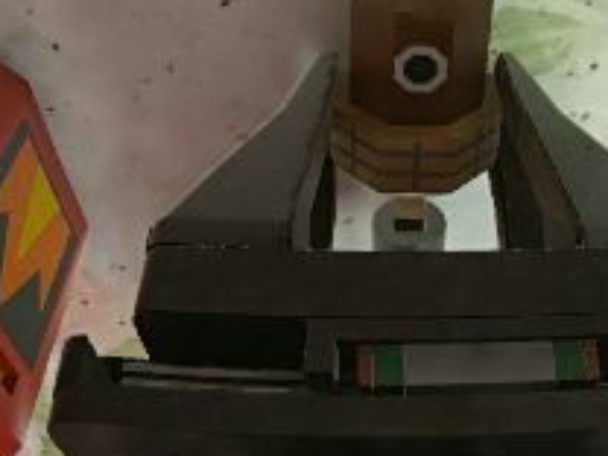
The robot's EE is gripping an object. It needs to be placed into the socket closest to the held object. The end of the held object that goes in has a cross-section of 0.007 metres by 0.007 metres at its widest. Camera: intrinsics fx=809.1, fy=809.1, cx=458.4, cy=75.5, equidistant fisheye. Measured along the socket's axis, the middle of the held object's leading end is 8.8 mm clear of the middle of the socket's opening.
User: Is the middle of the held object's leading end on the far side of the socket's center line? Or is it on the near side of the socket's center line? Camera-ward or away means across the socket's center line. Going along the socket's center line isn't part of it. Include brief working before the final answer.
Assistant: Leading end at (409, 209), socket at (409, 221)
Gap along the axis ≈ 8.8 mm
Pushed straight in, it lands at (408, 236)
Its miss has a component of 15.1 px to the near side
Scale that way ≈ 2.74 px/mm
Offset = 15.1 / 2.74 = 5.5 mm
So: Near side
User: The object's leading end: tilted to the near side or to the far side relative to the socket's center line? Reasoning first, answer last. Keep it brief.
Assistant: Leading end at (409, 209)
50 mm back along its center line: (419, 18)
If it were straight, that would be at (417, 22)
The difference has a component of 4.0 px to the far side
At about 2.3 px/mm, that's 4.0 / 2.3 = 1.7 mm
Its tail end leans asin(1.7 / 50) = 2° that way, so its leading end points to the near side
So: Near side
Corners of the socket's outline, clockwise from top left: (392, 210), (424, 210), (426, 231), (393, 232)
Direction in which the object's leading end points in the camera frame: [-0.07, 0.87, 0.49]
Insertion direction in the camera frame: [-0.07, 0.85, 0.52]
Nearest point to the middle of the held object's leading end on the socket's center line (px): (410, 194)
